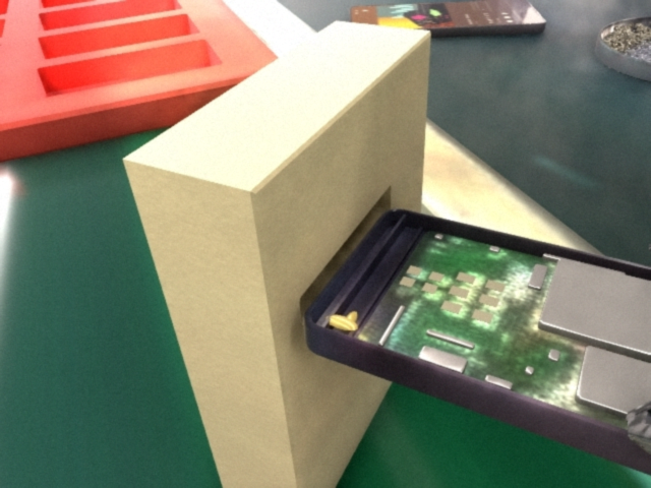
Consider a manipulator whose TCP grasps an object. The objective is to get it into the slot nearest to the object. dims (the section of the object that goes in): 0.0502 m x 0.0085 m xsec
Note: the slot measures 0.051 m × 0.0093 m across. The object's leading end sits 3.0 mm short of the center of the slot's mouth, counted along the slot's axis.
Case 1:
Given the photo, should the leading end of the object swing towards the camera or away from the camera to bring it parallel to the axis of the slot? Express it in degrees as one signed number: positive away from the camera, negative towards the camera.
1
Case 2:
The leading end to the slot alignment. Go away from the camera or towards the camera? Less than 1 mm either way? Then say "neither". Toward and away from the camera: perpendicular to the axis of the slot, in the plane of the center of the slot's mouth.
Away
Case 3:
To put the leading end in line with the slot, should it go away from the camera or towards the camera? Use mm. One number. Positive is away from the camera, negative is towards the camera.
6
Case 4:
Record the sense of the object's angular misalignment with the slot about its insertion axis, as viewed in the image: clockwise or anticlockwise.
clockwise
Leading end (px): (347, 269)
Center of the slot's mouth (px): (351, 249)
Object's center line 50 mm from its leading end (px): (567, 332)
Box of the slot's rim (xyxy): [299, 184, 391, 329]
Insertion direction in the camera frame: [-0.88, -0.25, 0.40]
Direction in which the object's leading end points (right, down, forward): [-0.89, -0.24, 0.39]
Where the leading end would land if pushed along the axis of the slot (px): (336, 266)
